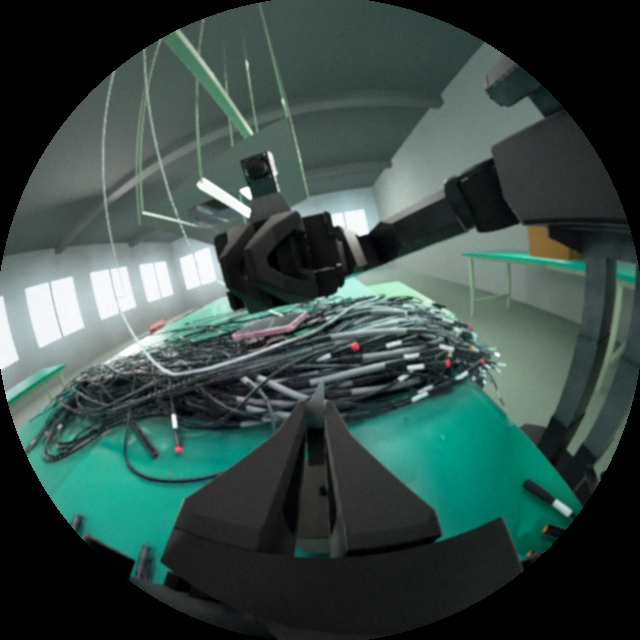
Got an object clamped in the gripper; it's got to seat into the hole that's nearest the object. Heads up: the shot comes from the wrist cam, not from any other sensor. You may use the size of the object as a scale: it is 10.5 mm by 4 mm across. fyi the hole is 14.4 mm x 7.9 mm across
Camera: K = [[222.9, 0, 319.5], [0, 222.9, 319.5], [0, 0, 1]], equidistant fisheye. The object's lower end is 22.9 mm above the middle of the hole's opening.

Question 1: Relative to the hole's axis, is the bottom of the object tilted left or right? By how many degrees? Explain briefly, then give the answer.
Bottom at (317, 464)
50 mm back along its center line: (315, 401)
If it were straight, that would be at (294, 400)
The difference has a component of 19.0 px right
At about 2.19 px/mm, that's 19.0 / 2.19 = 8.7 mm
Its back end leans asin(8.7 / 50) = 10° that way, so its bottom points left
Answer: 10 degrees left
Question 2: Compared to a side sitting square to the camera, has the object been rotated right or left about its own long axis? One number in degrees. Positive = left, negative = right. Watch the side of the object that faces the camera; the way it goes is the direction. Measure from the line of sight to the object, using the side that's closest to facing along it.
-5
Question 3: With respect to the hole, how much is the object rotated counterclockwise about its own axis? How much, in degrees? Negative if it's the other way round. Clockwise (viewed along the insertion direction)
7
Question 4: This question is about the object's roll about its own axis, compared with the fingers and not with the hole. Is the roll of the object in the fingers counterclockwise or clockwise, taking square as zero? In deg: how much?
7 degrees counterclockwise
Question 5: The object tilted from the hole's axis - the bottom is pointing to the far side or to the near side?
Far side
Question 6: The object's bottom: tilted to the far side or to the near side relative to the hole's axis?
Far side
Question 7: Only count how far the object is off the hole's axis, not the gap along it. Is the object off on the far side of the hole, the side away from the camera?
Yes
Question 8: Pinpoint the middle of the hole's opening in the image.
(330, 490)
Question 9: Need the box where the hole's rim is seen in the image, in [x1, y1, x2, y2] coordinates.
[318, 484, 342, 496]
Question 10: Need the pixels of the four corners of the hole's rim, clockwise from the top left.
(319, 486), (341, 484), (342, 494), (318, 496)
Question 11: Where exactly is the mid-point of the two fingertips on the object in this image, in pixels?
(316, 410)
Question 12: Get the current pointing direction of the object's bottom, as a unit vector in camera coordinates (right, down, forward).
[0.00, 0.95, 0.32]
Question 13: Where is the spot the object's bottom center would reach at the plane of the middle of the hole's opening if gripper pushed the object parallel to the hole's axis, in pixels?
(324, 483)
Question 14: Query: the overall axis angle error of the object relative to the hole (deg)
12
